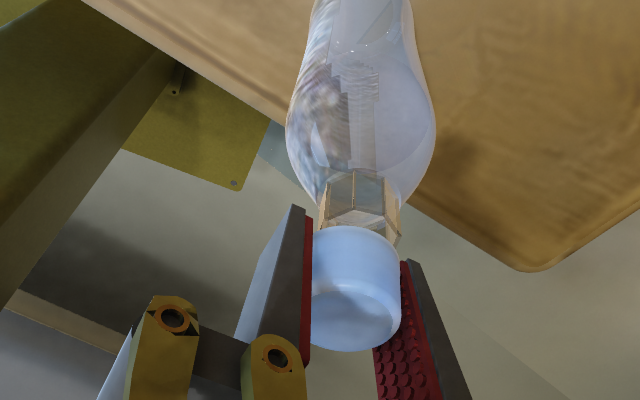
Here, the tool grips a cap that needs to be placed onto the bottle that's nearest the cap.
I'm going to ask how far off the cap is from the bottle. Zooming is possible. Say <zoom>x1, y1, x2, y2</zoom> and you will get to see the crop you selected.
<zoom>230, 180, 450, 400</zoom>
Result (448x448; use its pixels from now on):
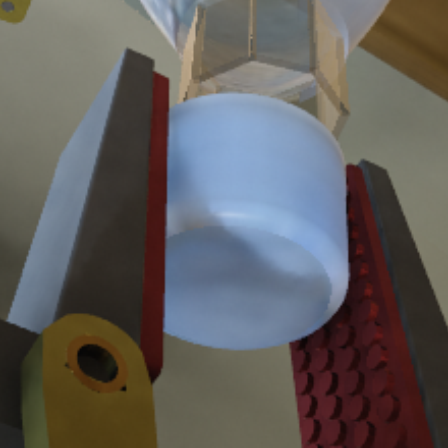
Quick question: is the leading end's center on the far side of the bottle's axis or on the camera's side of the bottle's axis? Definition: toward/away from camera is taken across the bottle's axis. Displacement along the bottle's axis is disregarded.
Far side
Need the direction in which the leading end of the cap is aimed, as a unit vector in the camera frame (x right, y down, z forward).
[0.08, -0.63, 0.77]
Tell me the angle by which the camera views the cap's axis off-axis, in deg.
47 degrees
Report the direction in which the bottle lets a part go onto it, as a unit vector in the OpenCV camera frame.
[0.08, -0.62, 0.78]
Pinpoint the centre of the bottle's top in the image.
(261, 120)
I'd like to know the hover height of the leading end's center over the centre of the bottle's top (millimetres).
6.0 mm
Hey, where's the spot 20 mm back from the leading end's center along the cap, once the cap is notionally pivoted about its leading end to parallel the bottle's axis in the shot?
(233, 273)
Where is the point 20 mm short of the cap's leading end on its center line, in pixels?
(232, 274)
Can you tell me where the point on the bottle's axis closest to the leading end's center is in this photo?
(261, 148)
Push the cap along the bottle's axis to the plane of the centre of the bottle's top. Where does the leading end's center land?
(239, 138)
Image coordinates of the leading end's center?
(238, 166)
